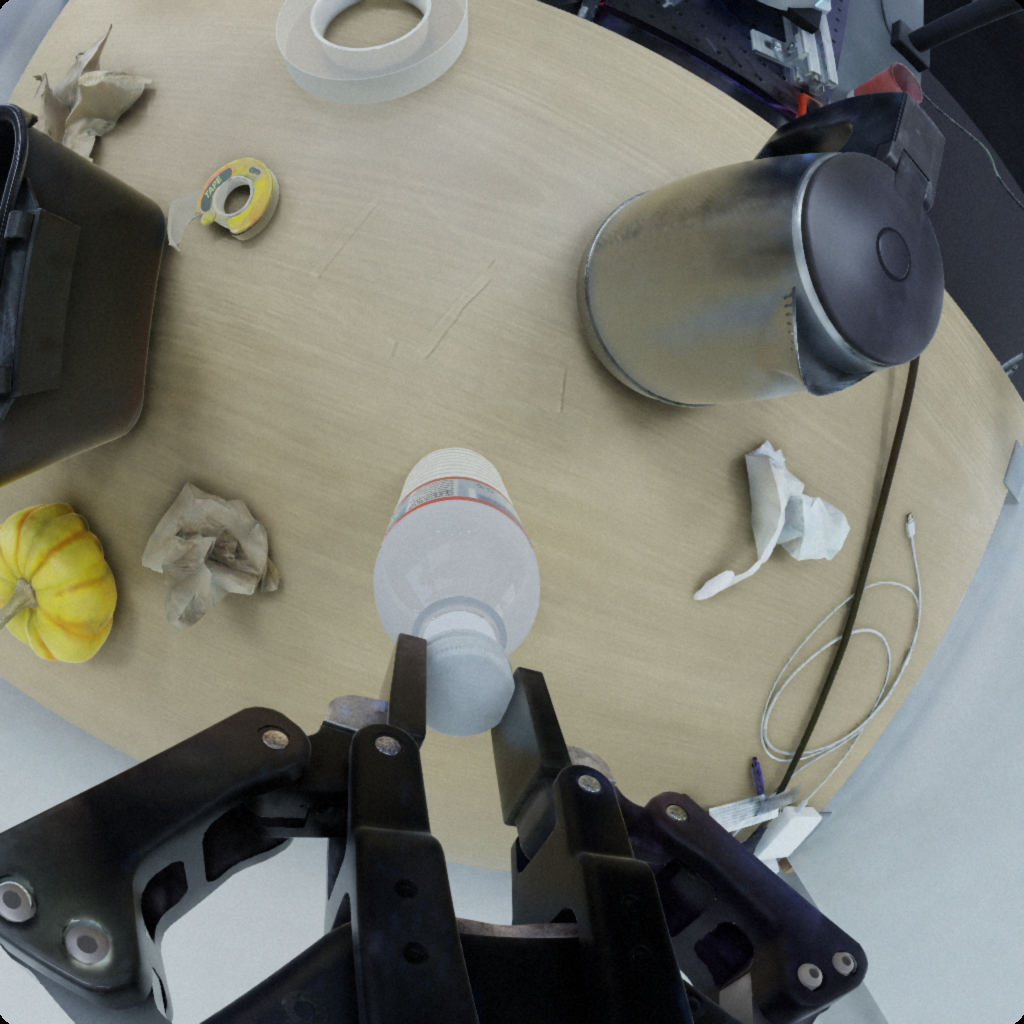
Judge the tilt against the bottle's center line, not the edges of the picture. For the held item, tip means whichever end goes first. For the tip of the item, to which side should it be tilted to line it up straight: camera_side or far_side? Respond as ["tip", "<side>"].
["tip", "camera_side"]

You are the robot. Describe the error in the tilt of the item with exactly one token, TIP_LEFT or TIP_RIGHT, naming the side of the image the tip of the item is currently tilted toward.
TIP_LEFT

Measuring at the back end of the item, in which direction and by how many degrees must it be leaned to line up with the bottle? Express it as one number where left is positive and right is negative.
+2°
